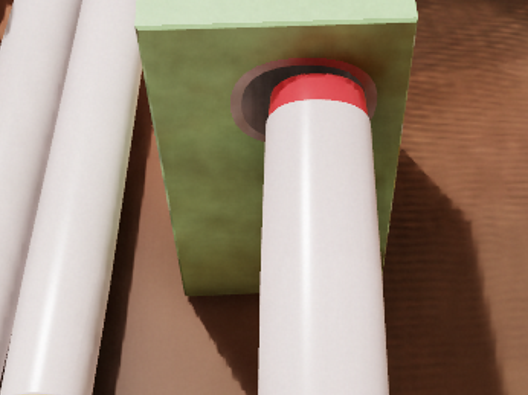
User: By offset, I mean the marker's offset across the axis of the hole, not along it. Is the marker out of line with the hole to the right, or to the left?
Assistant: right

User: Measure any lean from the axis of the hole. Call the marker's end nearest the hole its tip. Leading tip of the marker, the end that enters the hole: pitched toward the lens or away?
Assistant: Toward the lens

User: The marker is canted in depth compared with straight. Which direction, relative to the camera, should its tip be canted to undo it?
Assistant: Away from the camera

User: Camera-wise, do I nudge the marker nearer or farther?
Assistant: farther

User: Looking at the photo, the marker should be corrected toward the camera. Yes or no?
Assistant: No

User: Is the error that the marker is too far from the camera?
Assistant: No

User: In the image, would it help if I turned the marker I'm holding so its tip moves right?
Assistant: No

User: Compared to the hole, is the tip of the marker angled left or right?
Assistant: Right.

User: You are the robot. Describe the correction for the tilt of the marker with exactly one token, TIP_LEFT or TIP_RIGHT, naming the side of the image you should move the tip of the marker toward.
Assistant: TIP_LEFT
